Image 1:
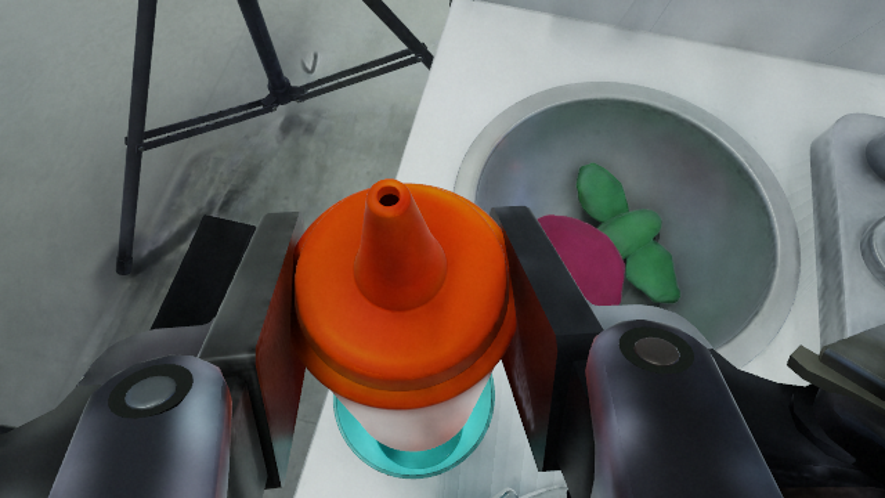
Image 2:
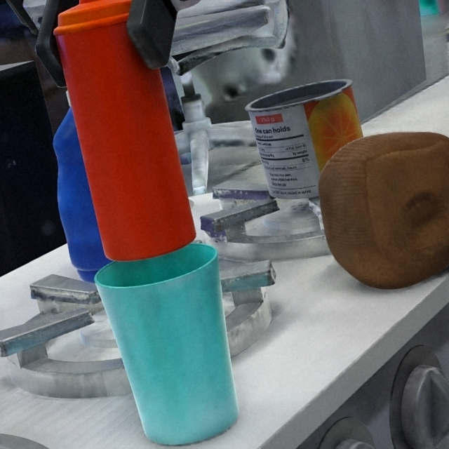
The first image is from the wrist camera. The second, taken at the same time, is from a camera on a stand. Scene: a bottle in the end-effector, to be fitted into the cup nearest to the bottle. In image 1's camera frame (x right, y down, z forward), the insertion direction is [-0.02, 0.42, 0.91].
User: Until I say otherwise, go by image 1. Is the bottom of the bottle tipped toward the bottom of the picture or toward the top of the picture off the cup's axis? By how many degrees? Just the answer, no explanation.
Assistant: Up, 1°
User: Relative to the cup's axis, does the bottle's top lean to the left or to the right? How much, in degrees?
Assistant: 0°
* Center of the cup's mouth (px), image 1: [414, 391]
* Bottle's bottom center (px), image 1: [414, 386]
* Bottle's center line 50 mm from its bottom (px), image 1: [409, 343]
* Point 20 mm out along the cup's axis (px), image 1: [412, 377]
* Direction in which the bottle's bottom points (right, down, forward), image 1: [-0.03, 0.40, 0.92]
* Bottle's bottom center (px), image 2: [151, 246]
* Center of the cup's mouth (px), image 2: [155, 264]
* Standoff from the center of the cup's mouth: 7 mm
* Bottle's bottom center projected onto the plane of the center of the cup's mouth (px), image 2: [155, 264]
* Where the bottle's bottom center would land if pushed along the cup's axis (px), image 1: [414, 391]
